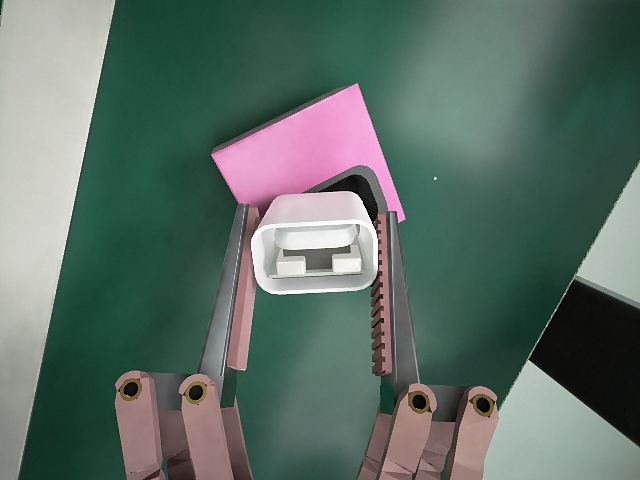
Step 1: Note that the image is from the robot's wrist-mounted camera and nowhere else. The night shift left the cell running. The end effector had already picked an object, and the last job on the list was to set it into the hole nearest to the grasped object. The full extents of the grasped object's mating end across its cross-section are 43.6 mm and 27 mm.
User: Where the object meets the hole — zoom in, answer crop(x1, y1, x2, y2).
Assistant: crop(230, 120, 470, 360)
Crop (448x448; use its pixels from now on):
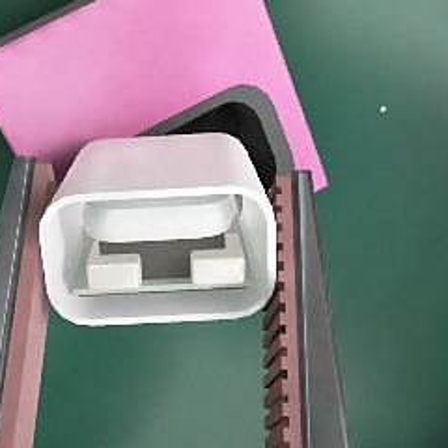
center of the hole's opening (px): [193, 177]
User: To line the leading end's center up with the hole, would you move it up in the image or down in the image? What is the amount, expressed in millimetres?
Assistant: down, 0.8 mm
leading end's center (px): [162, 185]
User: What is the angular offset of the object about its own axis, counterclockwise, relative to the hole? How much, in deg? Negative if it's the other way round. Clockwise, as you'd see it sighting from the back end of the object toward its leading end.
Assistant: -21
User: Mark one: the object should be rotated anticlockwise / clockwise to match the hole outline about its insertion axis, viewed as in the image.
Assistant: anticlockwise
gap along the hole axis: 7.9 mm
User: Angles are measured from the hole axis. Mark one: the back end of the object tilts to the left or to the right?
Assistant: left
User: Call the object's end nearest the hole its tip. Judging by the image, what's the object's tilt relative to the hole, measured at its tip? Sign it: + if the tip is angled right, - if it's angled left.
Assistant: 15°
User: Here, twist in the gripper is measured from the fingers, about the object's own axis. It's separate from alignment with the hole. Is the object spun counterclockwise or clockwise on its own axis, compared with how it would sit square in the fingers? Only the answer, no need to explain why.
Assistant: counterclockwise
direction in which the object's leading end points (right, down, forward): [0.01, -0.36, 0.93]
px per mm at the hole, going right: 3.6
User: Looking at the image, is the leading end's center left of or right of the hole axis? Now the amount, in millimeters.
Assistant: left, 10.6 mm
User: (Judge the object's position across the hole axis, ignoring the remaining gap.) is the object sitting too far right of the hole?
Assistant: no
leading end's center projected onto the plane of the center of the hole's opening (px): [155, 177]
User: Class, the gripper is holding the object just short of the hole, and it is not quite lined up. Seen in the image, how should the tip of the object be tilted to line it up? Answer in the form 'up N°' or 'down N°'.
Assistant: down 2°
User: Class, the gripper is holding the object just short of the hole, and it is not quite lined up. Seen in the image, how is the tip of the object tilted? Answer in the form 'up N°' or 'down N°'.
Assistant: up 2°
